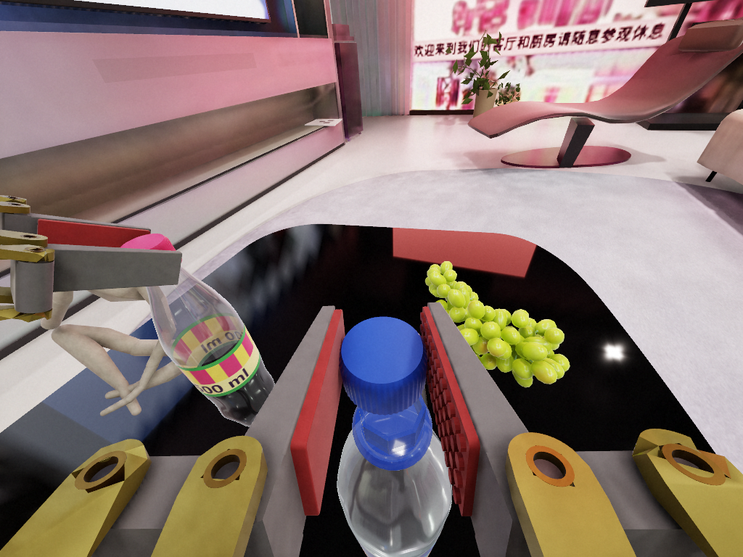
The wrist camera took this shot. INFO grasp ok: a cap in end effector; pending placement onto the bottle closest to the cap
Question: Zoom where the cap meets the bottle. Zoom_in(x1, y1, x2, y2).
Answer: zoom_in(320, 300, 500, 480)
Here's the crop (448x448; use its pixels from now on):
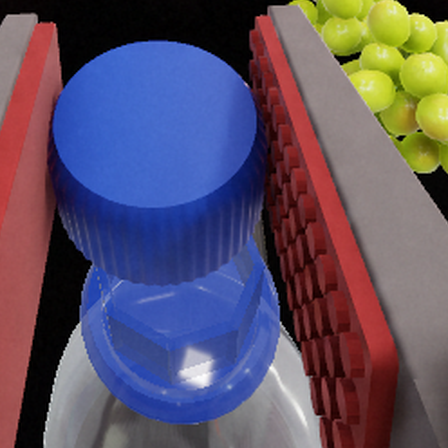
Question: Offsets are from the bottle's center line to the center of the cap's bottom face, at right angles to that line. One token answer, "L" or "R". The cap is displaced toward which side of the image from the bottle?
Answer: L
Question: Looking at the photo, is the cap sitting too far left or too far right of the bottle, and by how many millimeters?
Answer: Too far left, 2.0 mm
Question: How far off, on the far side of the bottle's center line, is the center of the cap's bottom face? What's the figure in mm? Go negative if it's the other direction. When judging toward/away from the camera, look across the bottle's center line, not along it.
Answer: 7.7
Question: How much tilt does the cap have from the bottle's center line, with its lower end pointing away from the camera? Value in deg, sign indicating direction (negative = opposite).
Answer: -1
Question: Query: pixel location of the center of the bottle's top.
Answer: (177, 257)
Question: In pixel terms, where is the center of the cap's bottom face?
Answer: (159, 182)
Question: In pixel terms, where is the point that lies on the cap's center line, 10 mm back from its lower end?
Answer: (155, 141)
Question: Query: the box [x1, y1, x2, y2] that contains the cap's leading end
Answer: [57, 101, 263, 286]
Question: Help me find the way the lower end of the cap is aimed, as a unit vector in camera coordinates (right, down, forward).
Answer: [0.07, 0.79, 0.62]
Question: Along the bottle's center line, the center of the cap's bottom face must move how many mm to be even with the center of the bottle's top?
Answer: 7.2 mm
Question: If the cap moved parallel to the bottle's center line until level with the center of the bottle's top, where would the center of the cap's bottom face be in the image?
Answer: (160, 208)
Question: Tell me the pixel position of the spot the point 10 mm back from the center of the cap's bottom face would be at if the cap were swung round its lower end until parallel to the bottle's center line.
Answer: (156, 143)
